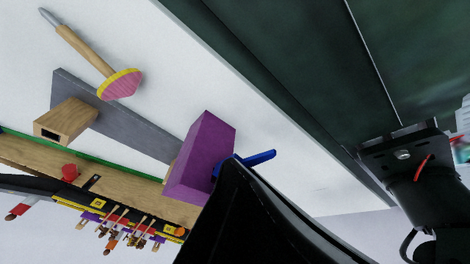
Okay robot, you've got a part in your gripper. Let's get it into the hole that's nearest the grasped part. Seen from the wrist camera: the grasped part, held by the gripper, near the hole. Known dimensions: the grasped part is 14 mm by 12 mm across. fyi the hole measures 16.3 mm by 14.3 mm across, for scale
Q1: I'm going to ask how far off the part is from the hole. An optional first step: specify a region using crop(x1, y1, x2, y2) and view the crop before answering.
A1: crop(170, 120, 270, 220)
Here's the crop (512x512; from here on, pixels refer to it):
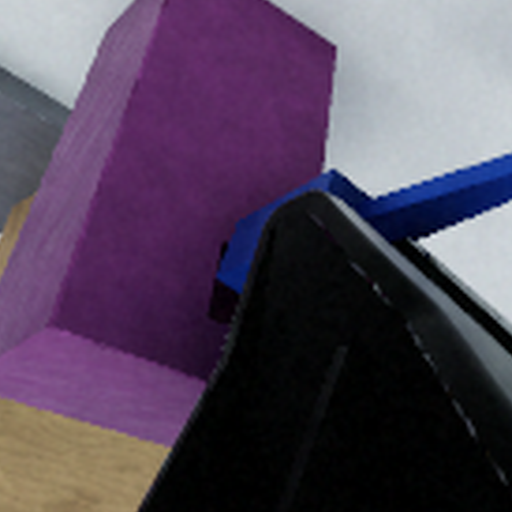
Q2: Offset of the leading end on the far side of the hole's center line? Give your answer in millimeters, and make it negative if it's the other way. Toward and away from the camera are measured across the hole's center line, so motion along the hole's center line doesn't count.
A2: 0
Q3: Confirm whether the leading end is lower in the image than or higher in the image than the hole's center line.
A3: Higher
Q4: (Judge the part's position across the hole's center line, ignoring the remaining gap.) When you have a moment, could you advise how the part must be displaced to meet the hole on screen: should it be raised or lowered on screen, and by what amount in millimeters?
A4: Lowered, 4 mm
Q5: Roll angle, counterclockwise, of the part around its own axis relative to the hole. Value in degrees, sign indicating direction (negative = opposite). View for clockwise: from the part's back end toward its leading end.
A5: -10
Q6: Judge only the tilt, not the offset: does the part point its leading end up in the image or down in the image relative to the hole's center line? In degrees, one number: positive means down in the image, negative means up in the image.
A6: -1
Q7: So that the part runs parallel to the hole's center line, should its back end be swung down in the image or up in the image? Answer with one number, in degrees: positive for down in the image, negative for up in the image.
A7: -1
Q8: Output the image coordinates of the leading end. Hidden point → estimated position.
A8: (256, 269)
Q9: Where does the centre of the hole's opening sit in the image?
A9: (252, 293)
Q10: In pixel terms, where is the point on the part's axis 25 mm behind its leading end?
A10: (349, 224)
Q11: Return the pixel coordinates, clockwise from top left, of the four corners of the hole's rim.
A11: (222, 240), (292, 273), (282, 348), (206, 317)
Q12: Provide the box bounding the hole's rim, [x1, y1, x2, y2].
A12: [206, 240, 292, 348]
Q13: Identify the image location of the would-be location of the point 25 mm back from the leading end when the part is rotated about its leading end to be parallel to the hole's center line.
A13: (348, 221)
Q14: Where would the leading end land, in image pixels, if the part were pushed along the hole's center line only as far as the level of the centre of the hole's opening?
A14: (244, 275)
